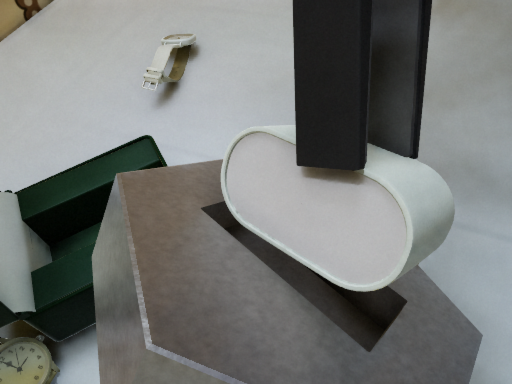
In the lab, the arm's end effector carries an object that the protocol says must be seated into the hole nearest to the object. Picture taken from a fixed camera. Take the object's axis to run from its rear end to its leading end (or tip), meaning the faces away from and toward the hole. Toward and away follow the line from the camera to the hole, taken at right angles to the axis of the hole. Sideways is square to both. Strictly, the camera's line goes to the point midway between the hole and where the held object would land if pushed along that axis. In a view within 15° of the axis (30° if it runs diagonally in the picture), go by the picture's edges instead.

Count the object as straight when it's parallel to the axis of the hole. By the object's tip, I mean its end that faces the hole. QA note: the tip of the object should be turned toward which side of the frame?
Left
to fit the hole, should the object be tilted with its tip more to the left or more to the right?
left
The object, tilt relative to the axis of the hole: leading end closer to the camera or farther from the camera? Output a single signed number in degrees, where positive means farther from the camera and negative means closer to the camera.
-2
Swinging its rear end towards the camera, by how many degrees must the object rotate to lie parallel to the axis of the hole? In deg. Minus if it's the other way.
2
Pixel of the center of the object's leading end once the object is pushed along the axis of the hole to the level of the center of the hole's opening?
(311, 251)
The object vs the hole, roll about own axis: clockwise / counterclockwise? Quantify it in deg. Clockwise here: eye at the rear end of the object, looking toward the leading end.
5° clockwise
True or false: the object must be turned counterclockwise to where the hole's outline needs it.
True
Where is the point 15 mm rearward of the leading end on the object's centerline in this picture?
(328, 206)
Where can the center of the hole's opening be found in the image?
(305, 255)
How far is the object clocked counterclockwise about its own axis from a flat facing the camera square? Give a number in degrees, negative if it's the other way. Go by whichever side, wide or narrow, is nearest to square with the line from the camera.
-25
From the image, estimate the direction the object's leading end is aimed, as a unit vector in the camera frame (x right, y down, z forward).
[-0.24, 0.91, 0.35]
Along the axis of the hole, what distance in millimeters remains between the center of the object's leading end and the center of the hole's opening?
5 mm
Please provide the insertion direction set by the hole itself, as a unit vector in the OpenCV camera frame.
[-0.39, 0.82, 0.42]
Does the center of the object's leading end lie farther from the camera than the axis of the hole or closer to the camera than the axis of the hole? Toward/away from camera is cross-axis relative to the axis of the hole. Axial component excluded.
farther
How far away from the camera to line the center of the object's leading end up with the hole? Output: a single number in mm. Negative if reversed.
-5
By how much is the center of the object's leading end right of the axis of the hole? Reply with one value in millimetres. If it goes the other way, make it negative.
1
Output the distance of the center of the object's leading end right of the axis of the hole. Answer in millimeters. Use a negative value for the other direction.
1
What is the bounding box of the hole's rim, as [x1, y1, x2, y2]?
[199, 190, 408, 353]
